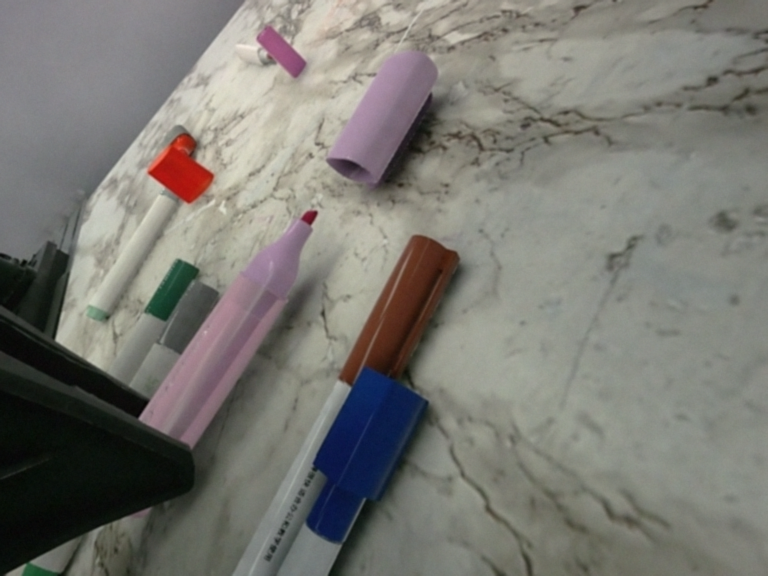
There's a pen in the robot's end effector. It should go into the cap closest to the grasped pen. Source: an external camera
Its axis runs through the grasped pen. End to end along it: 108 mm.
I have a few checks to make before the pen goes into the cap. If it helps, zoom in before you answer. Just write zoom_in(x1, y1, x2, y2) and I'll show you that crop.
zoom_in(240, 120, 430, 310)
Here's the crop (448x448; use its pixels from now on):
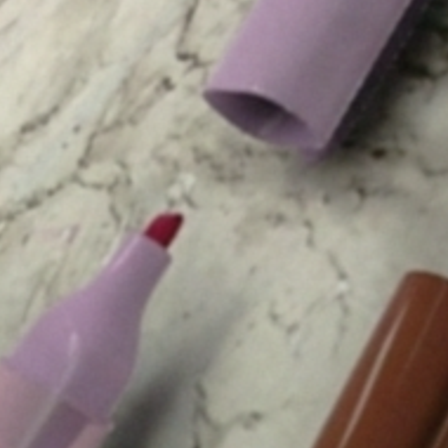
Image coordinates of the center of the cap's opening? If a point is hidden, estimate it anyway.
[261, 119]
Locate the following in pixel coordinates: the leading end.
[175, 212]
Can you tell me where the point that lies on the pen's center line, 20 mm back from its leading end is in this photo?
[98, 328]
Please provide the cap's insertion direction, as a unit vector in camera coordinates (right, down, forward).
[0.49, -0.87, 0.11]
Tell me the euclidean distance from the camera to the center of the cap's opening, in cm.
17.6 cm
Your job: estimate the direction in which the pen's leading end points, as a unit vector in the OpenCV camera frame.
[0.53, -0.84, 0.14]
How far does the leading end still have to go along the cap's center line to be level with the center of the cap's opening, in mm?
17.5 mm
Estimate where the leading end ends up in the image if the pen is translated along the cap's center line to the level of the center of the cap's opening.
[236, 110]
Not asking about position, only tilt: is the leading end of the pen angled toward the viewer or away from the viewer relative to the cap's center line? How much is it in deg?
1° away
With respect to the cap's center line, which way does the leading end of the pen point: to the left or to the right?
Right
